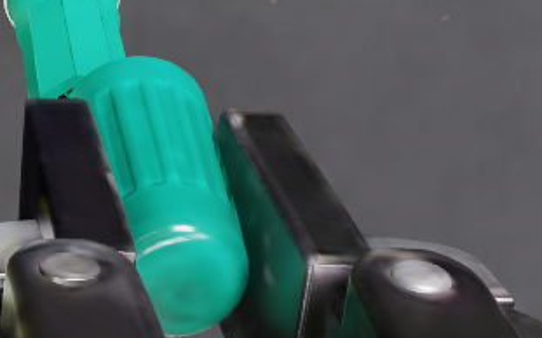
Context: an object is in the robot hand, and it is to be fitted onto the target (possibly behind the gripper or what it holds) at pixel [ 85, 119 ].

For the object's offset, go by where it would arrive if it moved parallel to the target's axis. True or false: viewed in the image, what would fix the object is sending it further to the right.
False
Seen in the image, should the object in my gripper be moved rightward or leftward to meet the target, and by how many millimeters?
Leftward, 5.6 mm
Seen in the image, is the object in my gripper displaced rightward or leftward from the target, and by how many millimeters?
Rightward, 5.6 mm
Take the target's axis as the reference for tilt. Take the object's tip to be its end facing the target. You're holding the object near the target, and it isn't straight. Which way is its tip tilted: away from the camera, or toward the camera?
away
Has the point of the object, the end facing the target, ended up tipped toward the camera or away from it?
Away from it
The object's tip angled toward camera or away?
away
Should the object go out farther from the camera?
Yes
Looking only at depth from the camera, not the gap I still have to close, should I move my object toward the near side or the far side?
Toward the far side.
